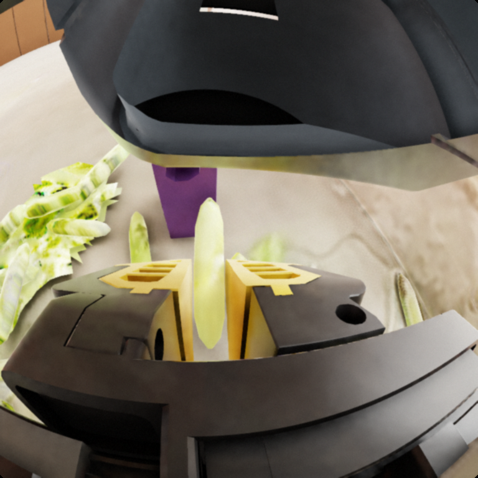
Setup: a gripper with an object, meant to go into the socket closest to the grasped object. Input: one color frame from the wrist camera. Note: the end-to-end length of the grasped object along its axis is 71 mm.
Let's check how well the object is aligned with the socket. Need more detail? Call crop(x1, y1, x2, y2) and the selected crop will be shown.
crop(90, 90, 300, 300)
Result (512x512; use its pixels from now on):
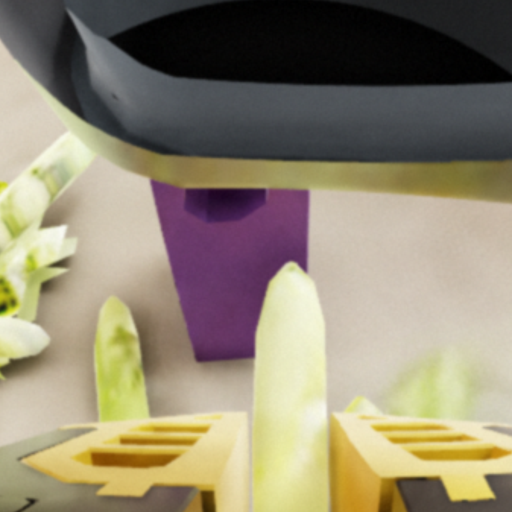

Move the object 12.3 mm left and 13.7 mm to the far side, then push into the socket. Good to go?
Not yet. That move goes the wrong way. Tilt the object's rear end 5° right and 14° to the near side, pivoting on its leading end. Shift the object 12.3 mm left and 13.7 mm to the near side. Then slide it straight in.

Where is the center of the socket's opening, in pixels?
[226, 194]

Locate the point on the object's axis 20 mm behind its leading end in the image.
[289, 356]

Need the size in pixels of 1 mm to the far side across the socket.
3.9

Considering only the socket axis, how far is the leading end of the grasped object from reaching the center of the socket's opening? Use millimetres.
7.1 mm

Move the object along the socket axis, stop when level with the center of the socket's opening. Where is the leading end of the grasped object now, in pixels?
[288, 239]

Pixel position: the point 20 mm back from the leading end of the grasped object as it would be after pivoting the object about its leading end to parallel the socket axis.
[299, 344]
